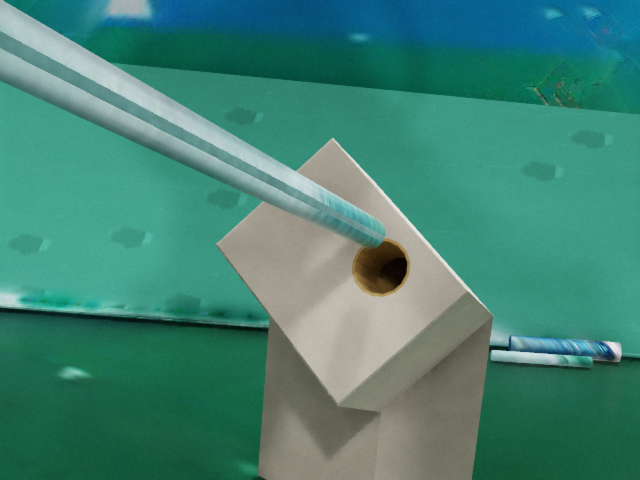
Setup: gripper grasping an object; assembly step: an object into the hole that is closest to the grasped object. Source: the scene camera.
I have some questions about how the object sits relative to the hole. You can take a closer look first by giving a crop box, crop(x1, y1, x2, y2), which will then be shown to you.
crop(270, 150, 440, 320)
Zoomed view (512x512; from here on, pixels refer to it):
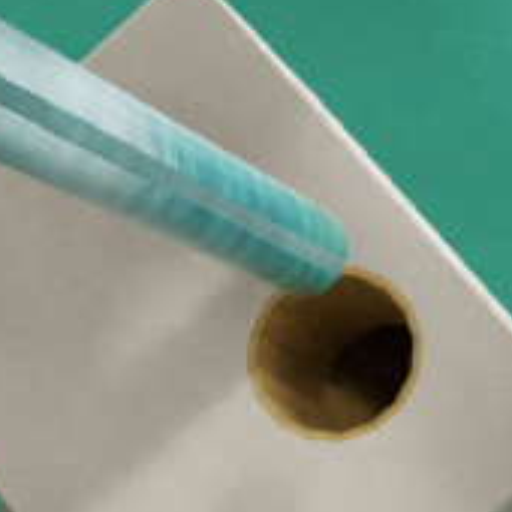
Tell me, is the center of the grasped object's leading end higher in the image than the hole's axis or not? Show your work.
Leading end at (303, 250), hole at (333, 353)
Gap along the axis ≈ 3.8 mm
Pushed straight in, it lands at (315, 261)
Its miss has a component of 92.9 px toward the top of the picture
Scale that way ≈ 12.23 px/mm
Offset = 92.9 / 12.23 = 7.6 mm
Final answer: Yes
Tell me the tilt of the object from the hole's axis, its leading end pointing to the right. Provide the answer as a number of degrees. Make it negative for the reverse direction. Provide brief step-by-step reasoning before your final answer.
Leading end at (303, 250)
50 mm back along its center line: (62, 126)
If it were straight, that would be at (82, 67)
The difference has a component of 20.4 px to the left
At about 15.37 px/mm, that's 20.4 / 15.37 = 1.3 mm
Its back end leans asin(1.3 / 50) = 1° that way, so its leading end points to the right
Final answer: 1
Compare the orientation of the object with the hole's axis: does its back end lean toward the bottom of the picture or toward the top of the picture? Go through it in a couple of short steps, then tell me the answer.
Leading end at (303, 250)
50 mm back along its center line: (62, 126)
If it were straight, that would be at (82, 67)
The difference has a component of 55.8 px toward the bottom of the picture
At about 15.64 px/mm, that's 55.8 / 15.64 = 3.6 mm
Its back end leans asin(3.6 / 50) = 4° that way, so its leading end points toward the top of the picture
Final answer: Down
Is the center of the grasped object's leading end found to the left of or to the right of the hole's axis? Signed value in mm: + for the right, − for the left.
-1.4
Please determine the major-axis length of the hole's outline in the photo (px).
163
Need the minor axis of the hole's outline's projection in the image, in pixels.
152
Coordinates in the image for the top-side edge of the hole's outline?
(332, 273)
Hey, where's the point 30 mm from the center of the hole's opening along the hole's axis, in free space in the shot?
(220, 270)
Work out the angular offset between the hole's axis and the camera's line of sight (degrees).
19
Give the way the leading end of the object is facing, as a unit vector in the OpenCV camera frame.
[0.35, 0.15, 0.93]
